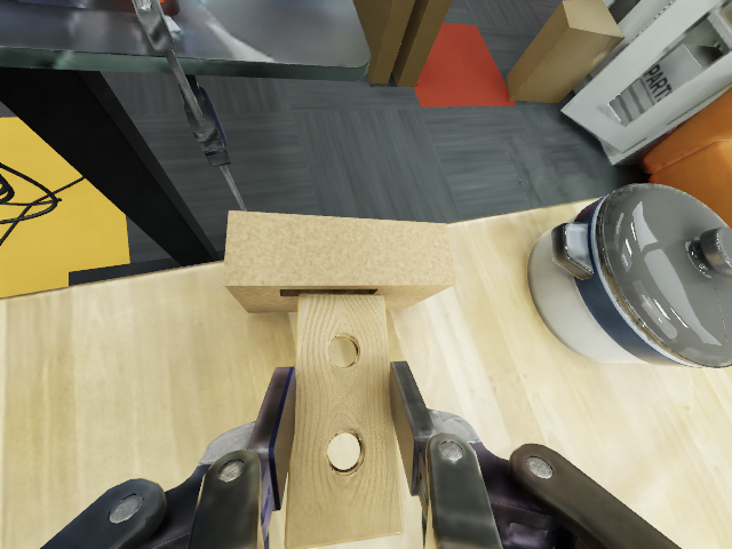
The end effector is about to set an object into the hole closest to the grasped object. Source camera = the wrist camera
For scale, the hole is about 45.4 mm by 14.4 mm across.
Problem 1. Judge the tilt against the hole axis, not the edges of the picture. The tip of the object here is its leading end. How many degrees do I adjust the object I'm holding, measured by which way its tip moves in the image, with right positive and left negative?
-2°

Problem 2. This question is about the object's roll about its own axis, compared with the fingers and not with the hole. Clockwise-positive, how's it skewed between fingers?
+7°

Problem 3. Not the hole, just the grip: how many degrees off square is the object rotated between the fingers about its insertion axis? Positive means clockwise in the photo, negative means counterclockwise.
7°

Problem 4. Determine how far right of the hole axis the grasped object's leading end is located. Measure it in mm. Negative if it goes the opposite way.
6

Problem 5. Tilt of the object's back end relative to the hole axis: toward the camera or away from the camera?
toward

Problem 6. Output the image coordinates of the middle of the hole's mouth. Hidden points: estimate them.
(329, 292)

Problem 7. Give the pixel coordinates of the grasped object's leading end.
(341, 296)

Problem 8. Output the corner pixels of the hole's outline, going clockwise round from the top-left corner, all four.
(279, 289), (379, 288), (371, 295), (280, 296)

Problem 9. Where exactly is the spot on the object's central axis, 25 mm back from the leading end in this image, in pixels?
(342, 349)

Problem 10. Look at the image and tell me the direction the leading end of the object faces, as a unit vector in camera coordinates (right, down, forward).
[-0.05, -0.90, 0.43]

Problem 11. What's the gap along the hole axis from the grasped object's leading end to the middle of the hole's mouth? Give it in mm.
2 mm

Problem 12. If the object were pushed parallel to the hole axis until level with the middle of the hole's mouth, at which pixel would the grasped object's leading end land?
(341, 292)
